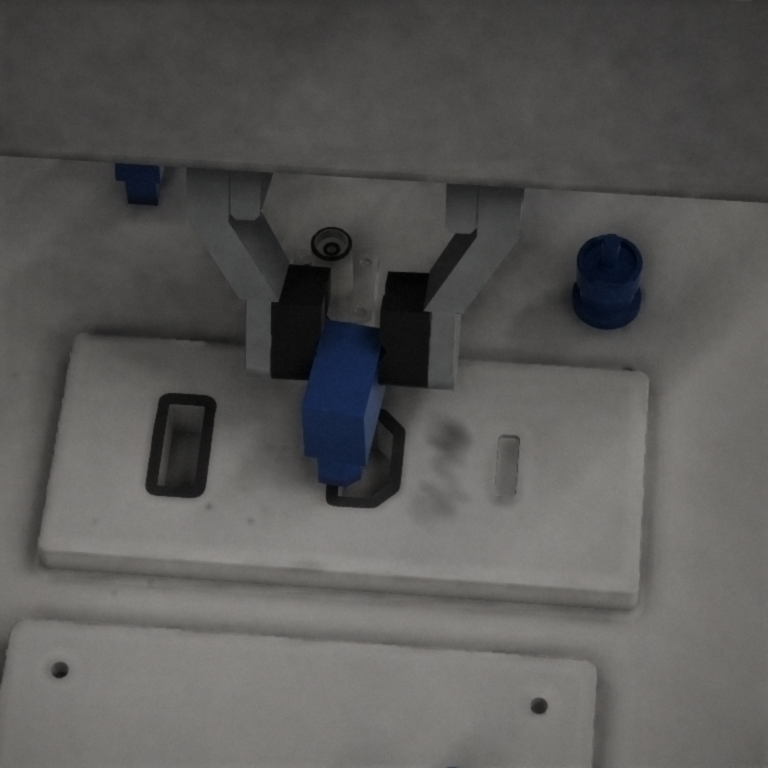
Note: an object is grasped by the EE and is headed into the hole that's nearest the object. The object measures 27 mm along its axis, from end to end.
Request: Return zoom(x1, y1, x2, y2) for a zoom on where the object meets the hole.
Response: zoom(230, 290, 450, 510)
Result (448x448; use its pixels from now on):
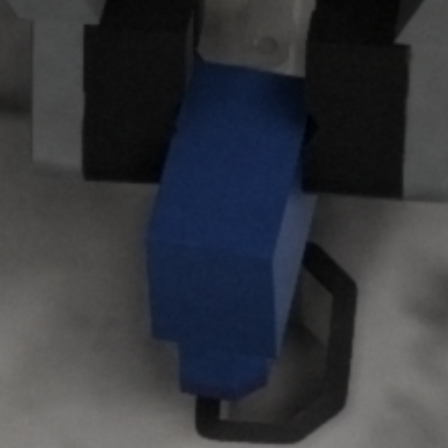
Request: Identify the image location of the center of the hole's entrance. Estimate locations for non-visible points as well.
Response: (277, 339)
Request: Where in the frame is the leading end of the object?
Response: (240, 325)
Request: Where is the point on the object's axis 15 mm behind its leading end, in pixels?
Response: (236, 233)
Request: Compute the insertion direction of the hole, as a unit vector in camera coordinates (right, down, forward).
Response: [0.01, 0.54, 0.84]
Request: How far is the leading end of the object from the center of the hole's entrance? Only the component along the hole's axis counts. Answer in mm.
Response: 3 mm
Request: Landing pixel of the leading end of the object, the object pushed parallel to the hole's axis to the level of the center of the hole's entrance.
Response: (241, 343)
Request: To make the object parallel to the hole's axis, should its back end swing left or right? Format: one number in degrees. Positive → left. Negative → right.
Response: -0.1
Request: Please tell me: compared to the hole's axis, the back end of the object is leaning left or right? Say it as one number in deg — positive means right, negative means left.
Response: -0.1
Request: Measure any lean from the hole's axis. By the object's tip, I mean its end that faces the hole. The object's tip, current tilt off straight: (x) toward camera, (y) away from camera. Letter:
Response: x
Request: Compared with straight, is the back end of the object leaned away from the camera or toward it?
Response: Away from the camera
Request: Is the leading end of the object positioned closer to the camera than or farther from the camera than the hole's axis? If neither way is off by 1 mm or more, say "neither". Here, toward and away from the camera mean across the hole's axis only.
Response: neither
